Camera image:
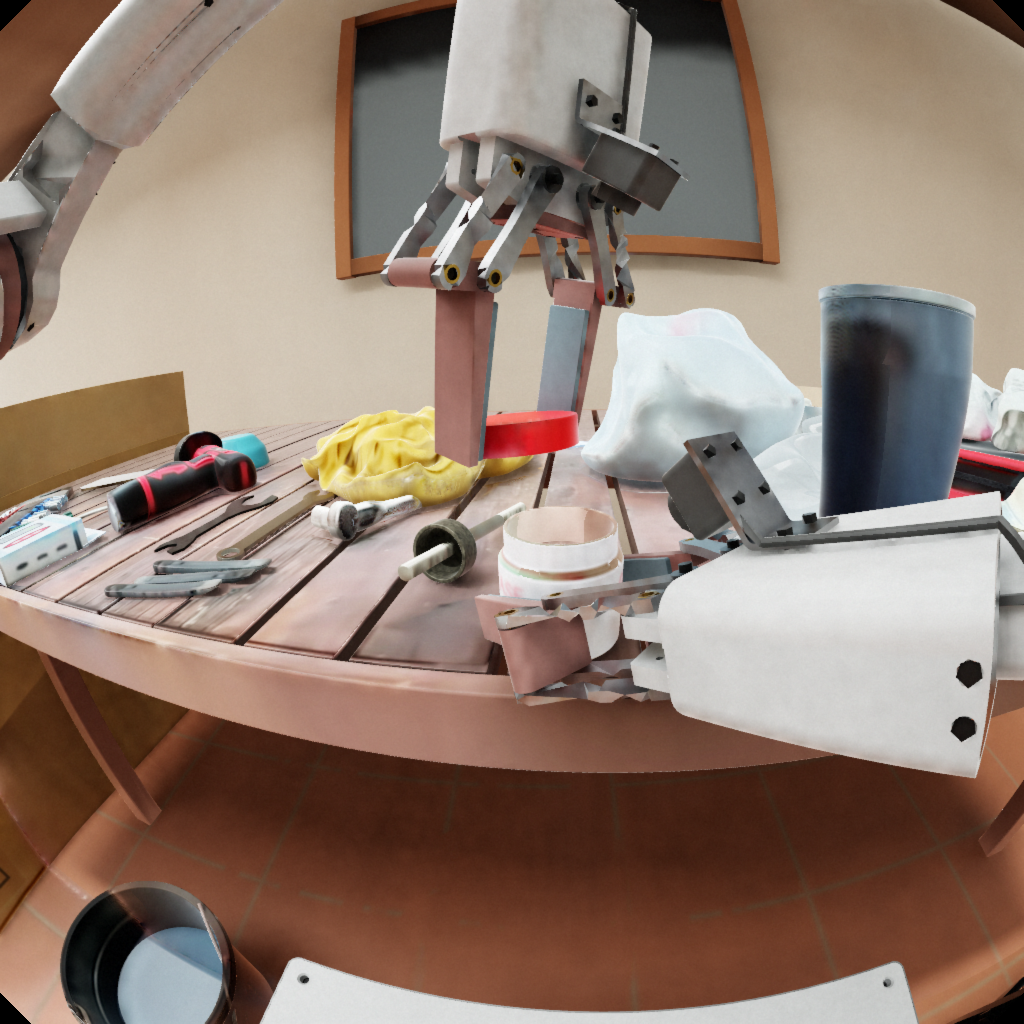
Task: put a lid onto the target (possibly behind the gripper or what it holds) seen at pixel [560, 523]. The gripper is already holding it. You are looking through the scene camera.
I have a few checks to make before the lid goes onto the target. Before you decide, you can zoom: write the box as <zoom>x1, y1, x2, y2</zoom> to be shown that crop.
<zoom>370, 360, 680, 670</zoom>
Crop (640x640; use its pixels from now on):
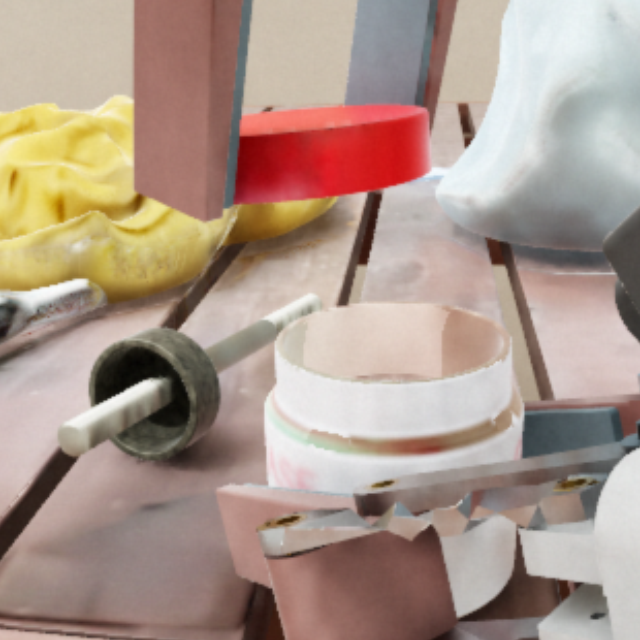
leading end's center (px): [297, 179]
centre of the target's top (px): [393, 337]
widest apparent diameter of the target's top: 236 px
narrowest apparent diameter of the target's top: 83 px
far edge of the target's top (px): [387, 300]
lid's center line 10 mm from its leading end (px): [293, 131]
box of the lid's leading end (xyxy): [163, 158, 432, 204]
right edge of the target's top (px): [511, 333]
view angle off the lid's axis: 82 degrees
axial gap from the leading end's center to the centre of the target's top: 35 mm
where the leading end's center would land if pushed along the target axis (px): [304, 335]
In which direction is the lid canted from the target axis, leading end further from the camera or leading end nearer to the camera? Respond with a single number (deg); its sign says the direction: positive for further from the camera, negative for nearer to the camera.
-3
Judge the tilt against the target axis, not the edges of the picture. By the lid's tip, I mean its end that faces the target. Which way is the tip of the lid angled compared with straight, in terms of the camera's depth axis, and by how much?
Toward the camera, 3°
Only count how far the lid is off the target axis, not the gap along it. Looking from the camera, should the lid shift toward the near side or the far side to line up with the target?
Near side
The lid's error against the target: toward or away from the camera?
Away
